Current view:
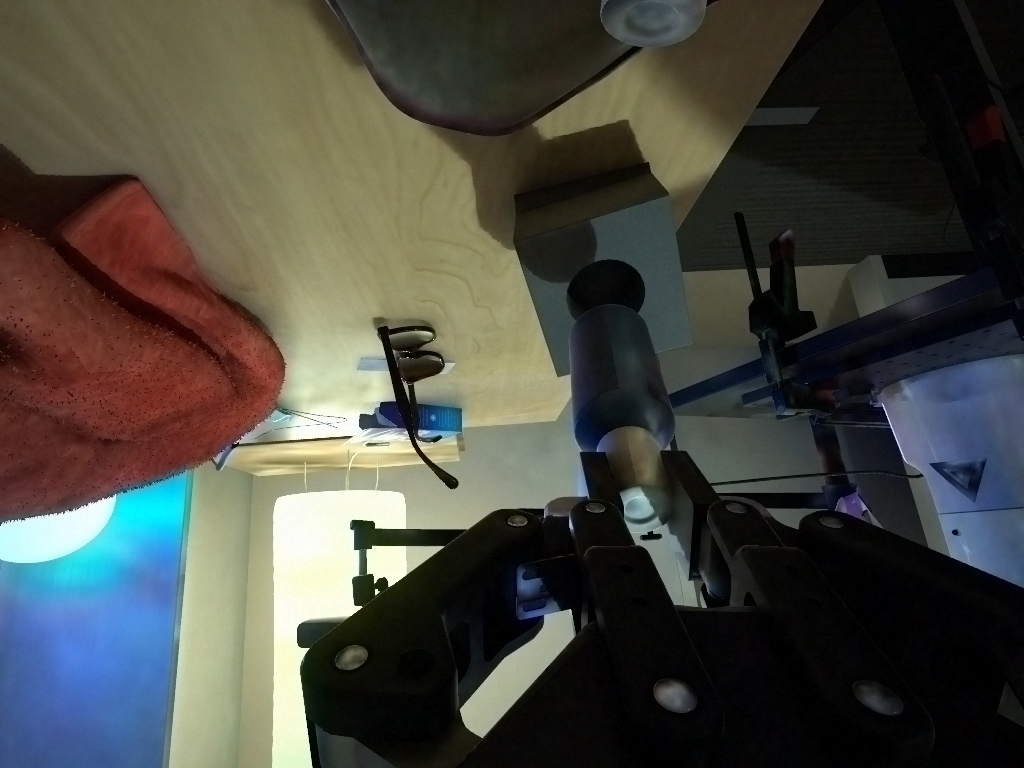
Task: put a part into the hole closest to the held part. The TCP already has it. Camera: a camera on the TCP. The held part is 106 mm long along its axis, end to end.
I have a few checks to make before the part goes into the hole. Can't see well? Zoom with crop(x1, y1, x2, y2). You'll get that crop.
crop(360, 190, 740, 570)
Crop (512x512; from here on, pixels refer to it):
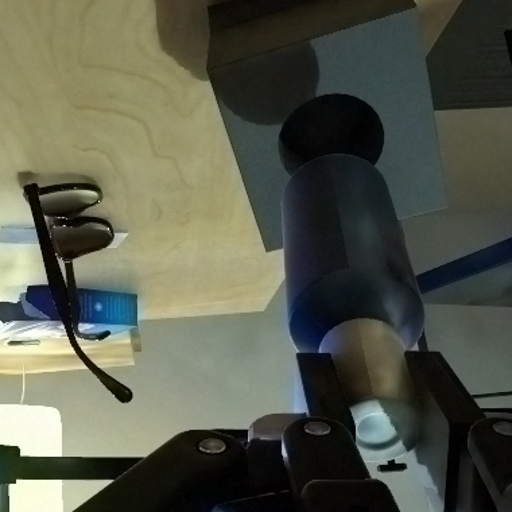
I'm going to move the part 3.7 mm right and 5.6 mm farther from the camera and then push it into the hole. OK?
Not yet. That move goes the wrong way. Move the part 3.7 mm right and 5.6 mm closer to the camera. Then slide it straight in.
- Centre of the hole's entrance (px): (330, 143)
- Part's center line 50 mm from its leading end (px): (352, 284)
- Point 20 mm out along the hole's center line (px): (337, 166)
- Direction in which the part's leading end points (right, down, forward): [0.05, -0.55, 0.83]
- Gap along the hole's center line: 31.4 mm
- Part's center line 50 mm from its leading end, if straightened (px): (354, 282)
